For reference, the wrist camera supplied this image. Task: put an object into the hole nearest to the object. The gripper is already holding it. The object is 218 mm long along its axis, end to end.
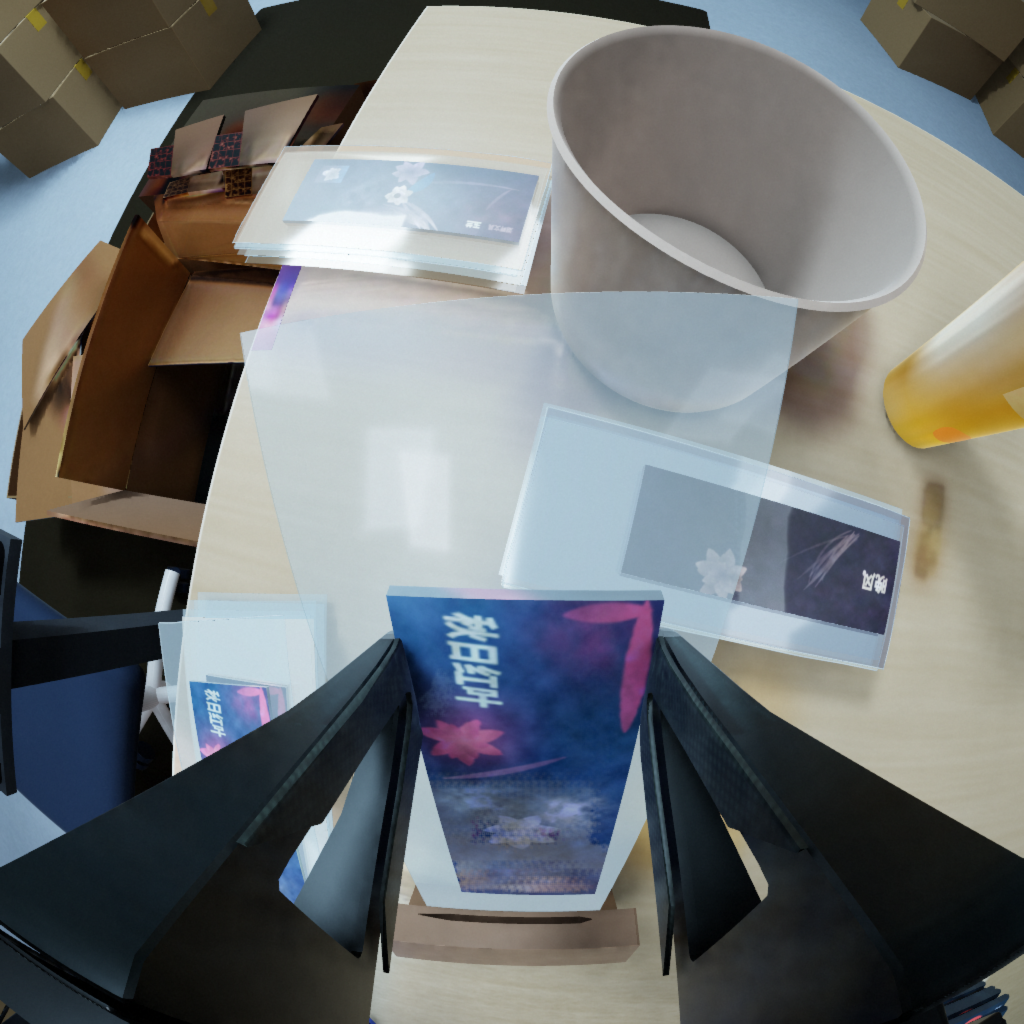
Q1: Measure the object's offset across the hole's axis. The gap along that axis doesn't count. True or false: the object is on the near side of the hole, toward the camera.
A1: False
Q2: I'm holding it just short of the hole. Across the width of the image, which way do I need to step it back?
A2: To the left.
